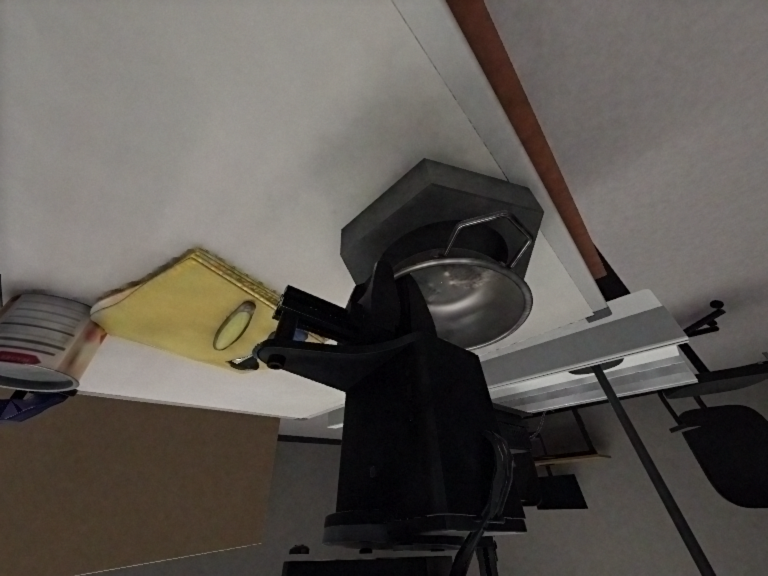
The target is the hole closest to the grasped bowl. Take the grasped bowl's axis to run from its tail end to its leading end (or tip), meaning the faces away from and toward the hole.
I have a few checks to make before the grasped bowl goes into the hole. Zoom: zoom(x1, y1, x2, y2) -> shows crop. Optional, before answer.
zoom(300, 110, 570, 380)
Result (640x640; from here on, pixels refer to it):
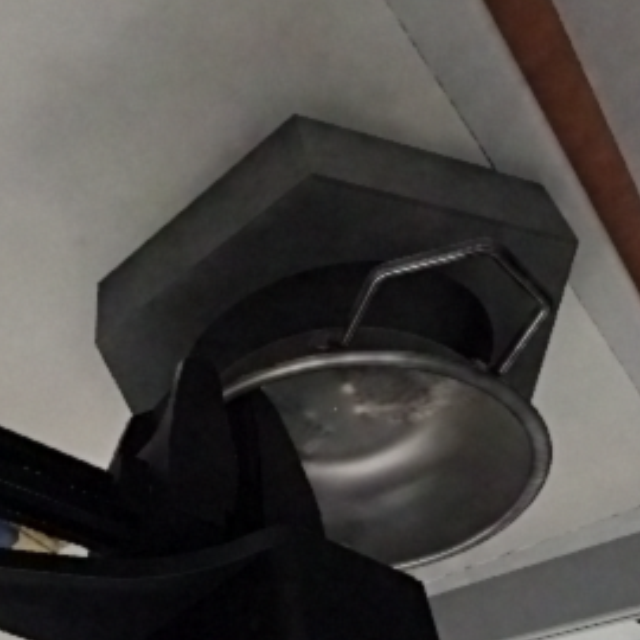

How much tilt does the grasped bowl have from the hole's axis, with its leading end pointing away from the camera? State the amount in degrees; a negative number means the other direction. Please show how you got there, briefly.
Leading end at [332, 407]
20 mm back along its center line: [339, 463]
If it were straight, that would be at [346, 465]
The difference has a component of 3.2 px closer to the camera
At about 1.94 px/mm, that's 3.2 / 1.94 = 1.6 mm
Its tail end leans asin(1.6 / 20) = 5° that way, so its leading end points farther from the camera
Answer: 5

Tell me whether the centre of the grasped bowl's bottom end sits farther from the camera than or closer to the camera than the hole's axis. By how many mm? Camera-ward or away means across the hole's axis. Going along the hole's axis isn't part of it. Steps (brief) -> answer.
Leading end at [332, 407], hole at [333, 383]
Gap along the axis ≈ 4.7 mm
Pushed straight in, it lands at [329, 394]
Its miss has a component of 10.4 px farther from the camera
Scale that way ≈ 2.12 px/mm
Offset = 10.4 / 2.12 = 4.9 mm
Answer: farther, 4.9 mm

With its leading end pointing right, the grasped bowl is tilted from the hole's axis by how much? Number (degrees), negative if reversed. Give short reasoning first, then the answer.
Leading end at [332, 407]
20 mm back along its center line: [339, 463]
If it were straight, that would be at [346, 465]
The difference has a component of 6.4 px left
At about 3.8 px/mm, that's 6.4 / 3.8 = 1.7 mm
Its tail end leans asin(1.7 / 20) = 5° that way, so its leading end points right
Answer: 5
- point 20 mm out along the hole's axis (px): [347, 440]
